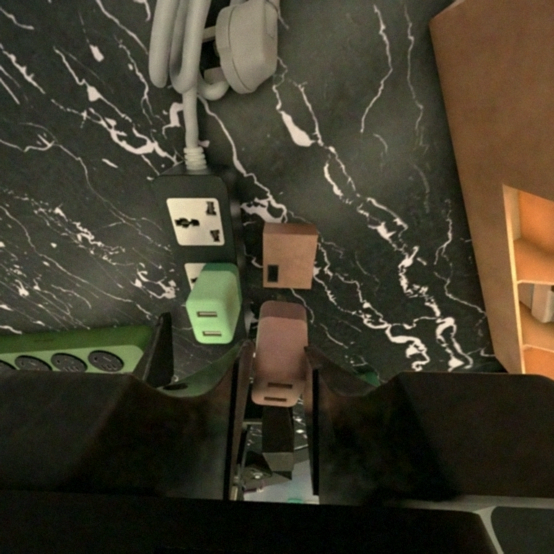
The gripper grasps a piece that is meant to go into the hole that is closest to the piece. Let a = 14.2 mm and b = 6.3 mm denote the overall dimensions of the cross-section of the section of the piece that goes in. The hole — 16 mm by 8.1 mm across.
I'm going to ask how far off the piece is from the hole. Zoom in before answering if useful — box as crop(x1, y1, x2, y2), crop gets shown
crop(210, 240, 360, 390)
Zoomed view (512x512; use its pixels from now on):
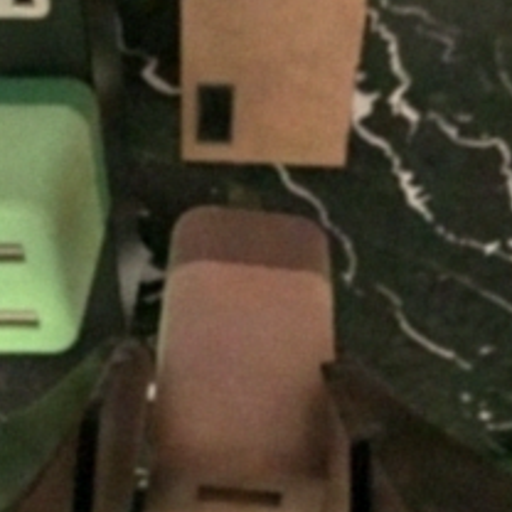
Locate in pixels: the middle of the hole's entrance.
(214, 114)
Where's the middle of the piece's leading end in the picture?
(241, 211)
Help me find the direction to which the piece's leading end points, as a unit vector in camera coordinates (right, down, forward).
[0.03, -0.68, 0.73]
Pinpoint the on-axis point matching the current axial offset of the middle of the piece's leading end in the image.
(207, 211)
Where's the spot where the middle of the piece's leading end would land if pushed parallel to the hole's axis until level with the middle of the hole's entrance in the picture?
(243, 114)
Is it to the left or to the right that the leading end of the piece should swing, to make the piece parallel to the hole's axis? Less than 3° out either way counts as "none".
none
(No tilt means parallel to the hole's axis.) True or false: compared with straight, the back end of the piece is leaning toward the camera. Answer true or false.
false
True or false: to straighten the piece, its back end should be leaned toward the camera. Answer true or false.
true
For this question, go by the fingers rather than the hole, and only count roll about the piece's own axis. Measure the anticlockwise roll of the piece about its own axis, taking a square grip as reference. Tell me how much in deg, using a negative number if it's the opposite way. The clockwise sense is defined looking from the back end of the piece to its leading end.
-9
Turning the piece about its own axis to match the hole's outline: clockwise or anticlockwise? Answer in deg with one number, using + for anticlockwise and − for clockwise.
6
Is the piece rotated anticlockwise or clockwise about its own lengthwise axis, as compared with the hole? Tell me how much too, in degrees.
6° clockwise
